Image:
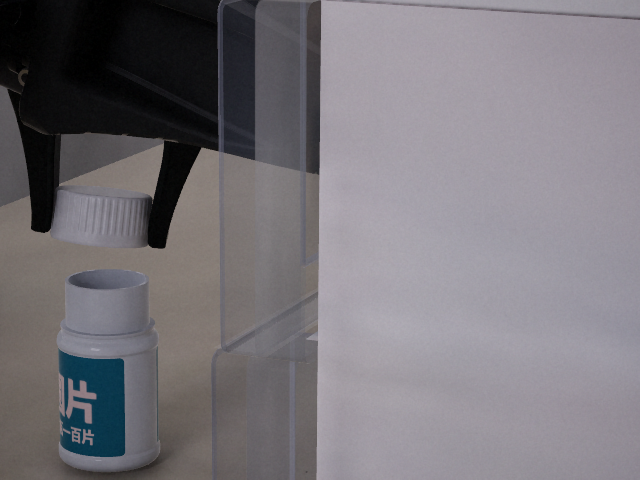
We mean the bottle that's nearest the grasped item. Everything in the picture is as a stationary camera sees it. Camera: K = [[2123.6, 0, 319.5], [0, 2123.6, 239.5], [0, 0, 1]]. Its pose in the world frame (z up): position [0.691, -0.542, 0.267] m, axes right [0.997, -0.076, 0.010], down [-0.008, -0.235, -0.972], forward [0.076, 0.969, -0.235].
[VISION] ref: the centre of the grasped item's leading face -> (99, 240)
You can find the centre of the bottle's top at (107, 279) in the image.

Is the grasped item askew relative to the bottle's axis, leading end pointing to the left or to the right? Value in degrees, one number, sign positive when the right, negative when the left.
-6
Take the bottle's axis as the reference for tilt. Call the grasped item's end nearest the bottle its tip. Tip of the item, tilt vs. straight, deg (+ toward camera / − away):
6°
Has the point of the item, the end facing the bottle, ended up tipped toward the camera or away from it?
Toward the camera
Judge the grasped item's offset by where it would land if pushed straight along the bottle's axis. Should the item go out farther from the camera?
Yes
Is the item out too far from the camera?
No
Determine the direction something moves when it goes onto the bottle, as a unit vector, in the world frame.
[0.00, 0.00, -1.00]
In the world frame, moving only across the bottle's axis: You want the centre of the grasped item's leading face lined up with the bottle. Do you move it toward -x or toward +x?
+x
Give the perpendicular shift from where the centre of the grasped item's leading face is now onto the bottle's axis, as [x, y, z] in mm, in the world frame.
[2.5, 3.0, 0.0]
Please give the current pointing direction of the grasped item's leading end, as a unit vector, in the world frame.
[-0.11, -0.11, -0.99]
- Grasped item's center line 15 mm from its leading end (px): (103, 199)
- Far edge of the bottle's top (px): (106, 268)
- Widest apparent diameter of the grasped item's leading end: 99 px
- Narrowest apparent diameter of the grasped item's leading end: 12 px
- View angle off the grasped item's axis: 83 deg
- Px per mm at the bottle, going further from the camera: 0.7
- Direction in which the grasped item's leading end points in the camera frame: [-0.11, 0.99, 0.11]
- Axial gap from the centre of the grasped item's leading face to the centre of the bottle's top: 15.3 mm
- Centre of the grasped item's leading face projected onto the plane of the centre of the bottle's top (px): (100, 281)
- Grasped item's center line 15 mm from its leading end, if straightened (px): (98, 200)
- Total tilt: 9 deg
